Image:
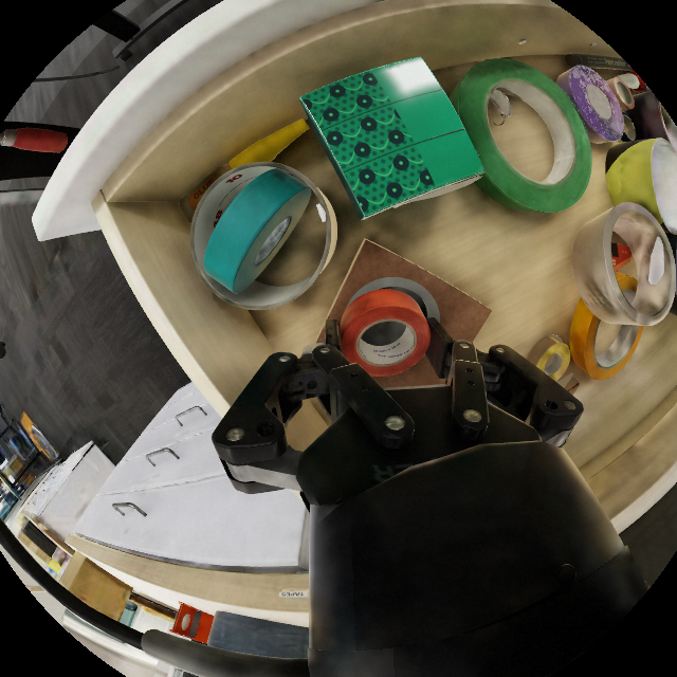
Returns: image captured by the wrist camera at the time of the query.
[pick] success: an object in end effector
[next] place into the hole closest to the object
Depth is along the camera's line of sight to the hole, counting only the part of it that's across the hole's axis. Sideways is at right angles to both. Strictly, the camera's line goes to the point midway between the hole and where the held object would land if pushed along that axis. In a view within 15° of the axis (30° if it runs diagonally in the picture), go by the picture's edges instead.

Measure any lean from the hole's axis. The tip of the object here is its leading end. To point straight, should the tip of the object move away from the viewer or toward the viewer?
away

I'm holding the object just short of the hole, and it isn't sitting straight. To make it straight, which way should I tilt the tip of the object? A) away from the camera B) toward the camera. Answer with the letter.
A

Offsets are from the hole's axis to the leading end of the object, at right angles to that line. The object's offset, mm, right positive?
-6 mm

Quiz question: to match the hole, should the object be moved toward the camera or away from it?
Away from it

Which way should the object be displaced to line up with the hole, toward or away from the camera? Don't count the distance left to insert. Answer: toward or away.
away
